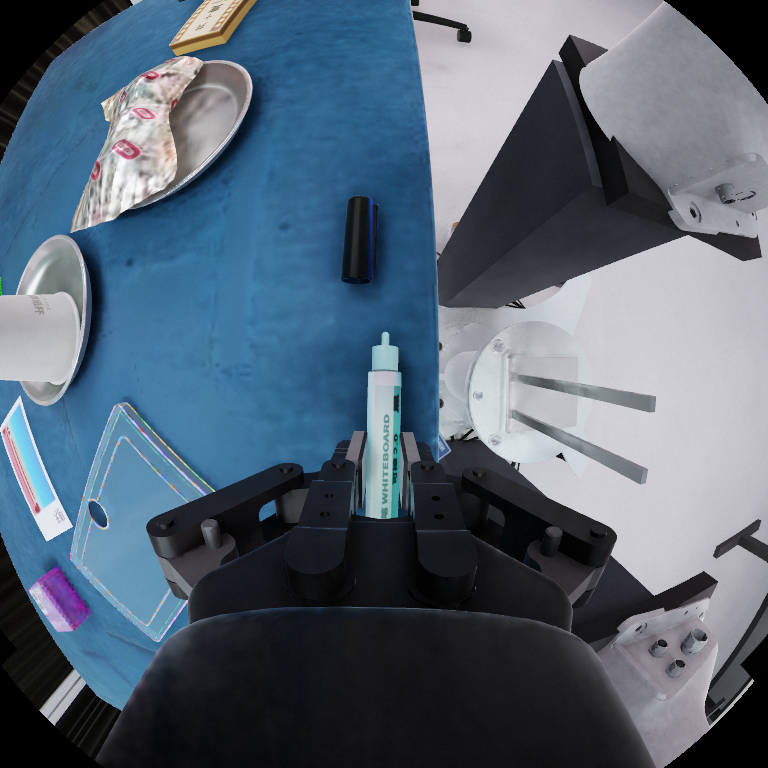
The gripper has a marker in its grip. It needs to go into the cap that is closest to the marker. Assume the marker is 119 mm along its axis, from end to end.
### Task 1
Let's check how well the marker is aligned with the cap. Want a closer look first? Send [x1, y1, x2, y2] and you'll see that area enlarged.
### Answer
[300, 240, 490, 430]
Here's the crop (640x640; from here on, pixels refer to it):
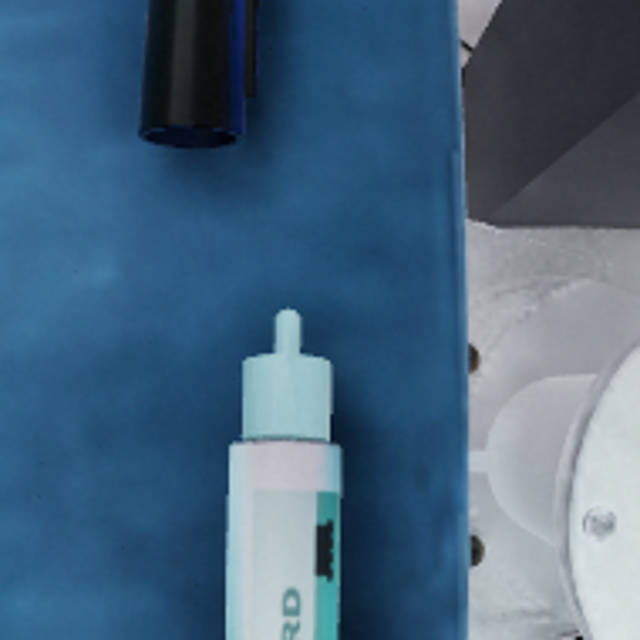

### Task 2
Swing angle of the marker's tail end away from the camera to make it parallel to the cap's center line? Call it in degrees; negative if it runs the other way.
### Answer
+9

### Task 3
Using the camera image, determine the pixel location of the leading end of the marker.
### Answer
(288, 309)

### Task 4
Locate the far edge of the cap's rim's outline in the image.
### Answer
(193, 147)

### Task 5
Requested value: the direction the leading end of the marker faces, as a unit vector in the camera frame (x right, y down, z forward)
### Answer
[0.02, -1.00, 0.06]

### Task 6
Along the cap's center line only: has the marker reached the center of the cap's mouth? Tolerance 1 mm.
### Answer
no

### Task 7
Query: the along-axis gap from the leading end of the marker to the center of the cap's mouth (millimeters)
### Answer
26.4 mm

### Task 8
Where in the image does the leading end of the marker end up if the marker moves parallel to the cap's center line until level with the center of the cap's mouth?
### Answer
(292, 131)
